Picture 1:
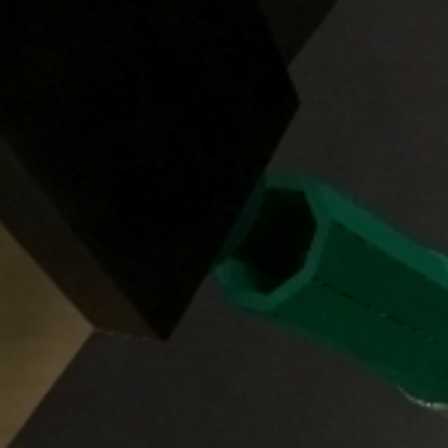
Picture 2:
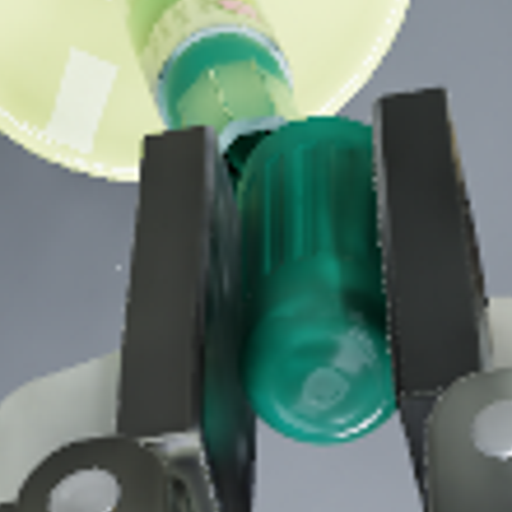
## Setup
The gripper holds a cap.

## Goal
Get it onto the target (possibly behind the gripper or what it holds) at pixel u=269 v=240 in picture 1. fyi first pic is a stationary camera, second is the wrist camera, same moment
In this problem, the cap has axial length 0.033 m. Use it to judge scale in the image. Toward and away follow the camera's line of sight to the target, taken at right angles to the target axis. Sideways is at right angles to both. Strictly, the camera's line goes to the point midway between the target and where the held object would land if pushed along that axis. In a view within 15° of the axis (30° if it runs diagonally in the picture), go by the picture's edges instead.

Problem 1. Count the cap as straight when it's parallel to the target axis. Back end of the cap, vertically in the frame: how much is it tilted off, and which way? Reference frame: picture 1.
10°, up
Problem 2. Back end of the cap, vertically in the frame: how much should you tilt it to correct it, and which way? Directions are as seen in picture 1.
10°, down
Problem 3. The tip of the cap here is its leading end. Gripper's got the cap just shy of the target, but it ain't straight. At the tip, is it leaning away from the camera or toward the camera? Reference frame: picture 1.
Away
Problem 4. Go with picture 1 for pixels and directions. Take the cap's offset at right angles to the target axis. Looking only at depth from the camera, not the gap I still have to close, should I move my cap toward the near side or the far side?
Toward the near side.
